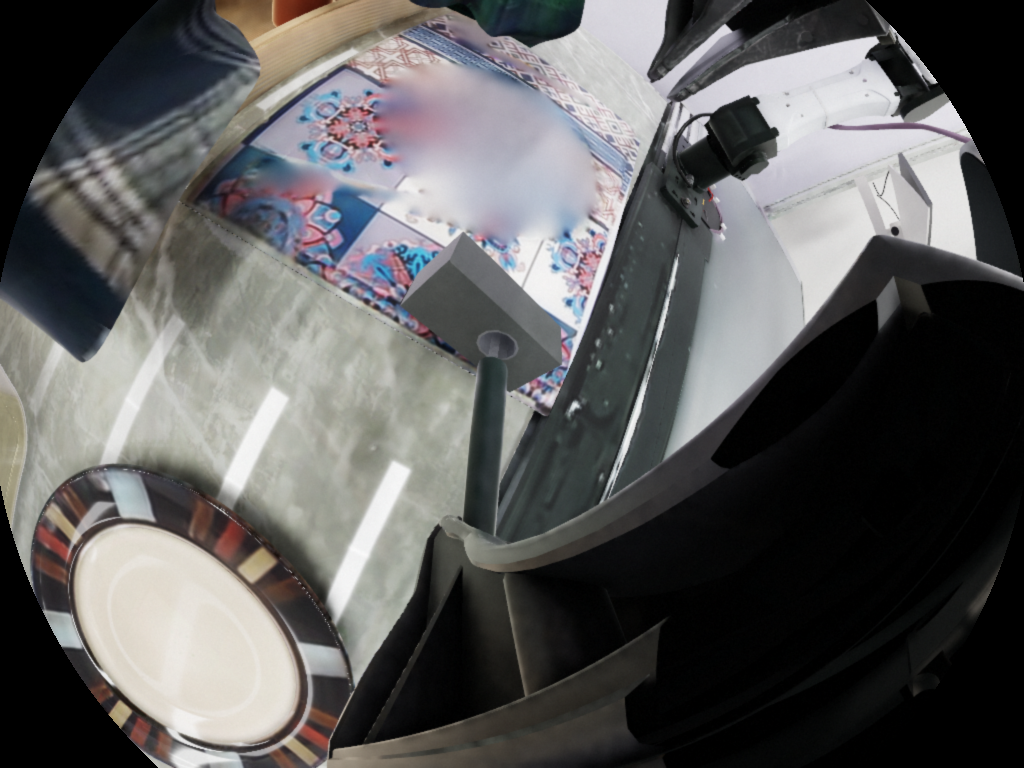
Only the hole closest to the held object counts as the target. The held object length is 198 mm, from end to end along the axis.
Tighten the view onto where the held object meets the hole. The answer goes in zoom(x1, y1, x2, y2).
zoom(410, 300, 580, 470)
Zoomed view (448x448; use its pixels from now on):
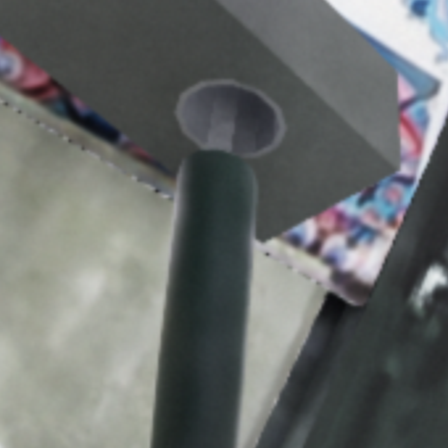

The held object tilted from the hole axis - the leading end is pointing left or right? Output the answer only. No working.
Left

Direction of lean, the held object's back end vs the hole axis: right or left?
Right

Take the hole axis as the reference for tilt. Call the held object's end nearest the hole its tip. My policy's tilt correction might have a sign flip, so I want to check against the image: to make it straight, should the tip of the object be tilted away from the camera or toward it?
The tip should be tilted toward the camera.

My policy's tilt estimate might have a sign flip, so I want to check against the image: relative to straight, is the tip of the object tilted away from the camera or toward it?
The tip is tilted away from the camera.
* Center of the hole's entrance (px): (230, 120)
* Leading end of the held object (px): (219, 166)
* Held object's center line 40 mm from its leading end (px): (203, 347)
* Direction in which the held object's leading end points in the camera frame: [0.02, -0.65, 0.76]
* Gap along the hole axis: 12.2 mm
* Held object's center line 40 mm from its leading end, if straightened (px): (187, 368)
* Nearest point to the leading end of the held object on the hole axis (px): (222, 169)
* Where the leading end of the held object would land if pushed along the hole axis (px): (227, 117)
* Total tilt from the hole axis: 8°
